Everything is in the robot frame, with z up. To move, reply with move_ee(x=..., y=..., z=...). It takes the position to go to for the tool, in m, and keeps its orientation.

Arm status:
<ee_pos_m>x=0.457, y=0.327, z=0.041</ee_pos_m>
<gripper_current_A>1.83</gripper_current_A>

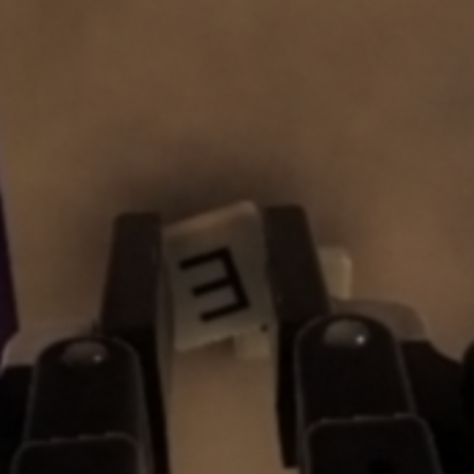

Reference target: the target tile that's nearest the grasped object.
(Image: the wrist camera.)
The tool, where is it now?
x=0.457, y=0.327, z=0.041
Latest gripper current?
1.83 A
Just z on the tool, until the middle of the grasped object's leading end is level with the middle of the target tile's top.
move_ee(x=0.457, y=0.327, z=0.036)
